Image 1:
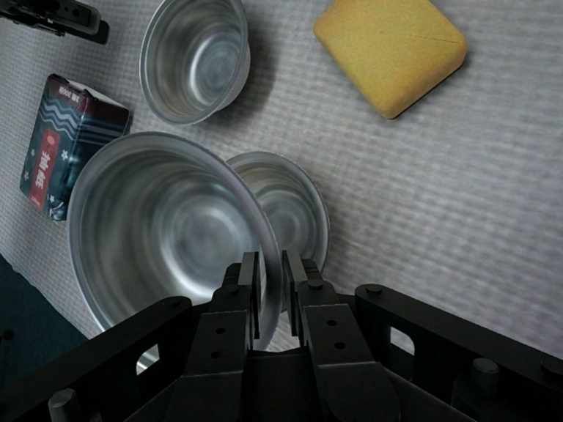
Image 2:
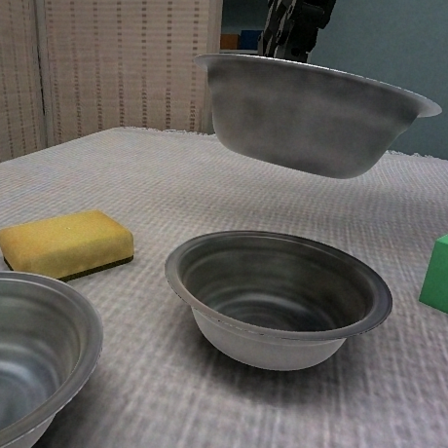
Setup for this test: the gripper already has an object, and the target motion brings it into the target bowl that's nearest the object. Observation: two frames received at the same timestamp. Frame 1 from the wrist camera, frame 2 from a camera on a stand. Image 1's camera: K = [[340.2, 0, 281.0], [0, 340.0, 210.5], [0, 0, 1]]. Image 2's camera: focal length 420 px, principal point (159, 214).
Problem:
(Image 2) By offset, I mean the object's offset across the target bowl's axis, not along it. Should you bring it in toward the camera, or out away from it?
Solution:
In toward the camera
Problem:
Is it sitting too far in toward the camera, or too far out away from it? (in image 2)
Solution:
Too far out away from it
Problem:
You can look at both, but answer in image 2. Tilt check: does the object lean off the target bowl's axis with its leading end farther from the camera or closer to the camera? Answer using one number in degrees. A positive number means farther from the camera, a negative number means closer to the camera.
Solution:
-10
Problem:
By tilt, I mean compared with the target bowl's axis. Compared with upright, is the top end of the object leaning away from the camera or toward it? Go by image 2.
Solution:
away
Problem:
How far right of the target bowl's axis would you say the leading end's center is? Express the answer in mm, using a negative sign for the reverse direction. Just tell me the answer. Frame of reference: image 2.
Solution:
-2
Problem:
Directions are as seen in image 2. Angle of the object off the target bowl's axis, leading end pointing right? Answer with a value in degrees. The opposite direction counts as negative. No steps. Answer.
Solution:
-9
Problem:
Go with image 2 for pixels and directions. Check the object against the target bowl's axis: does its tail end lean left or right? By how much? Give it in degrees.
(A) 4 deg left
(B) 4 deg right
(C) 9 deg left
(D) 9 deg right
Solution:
D
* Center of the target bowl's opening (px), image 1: (252, 233)
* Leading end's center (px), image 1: (210, 241)
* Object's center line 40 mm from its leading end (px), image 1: (167, 263)
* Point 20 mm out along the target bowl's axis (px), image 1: (238, 234)
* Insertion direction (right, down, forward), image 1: [0.48, 0.01, 0.87]
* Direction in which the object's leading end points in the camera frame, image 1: [0.37, -0.20, 0.91]
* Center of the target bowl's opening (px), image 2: (272, 272)
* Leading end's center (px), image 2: (284, 164)
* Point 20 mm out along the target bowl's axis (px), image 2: (276, 243)
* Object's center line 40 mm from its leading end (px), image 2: (305, 96)
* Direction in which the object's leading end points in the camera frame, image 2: [-0.23, 0.95, 0.22]
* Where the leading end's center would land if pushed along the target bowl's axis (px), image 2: (270, 263)
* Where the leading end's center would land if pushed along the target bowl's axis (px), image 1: (265, 235)
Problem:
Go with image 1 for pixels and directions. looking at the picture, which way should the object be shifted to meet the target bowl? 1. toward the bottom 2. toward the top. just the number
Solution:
2
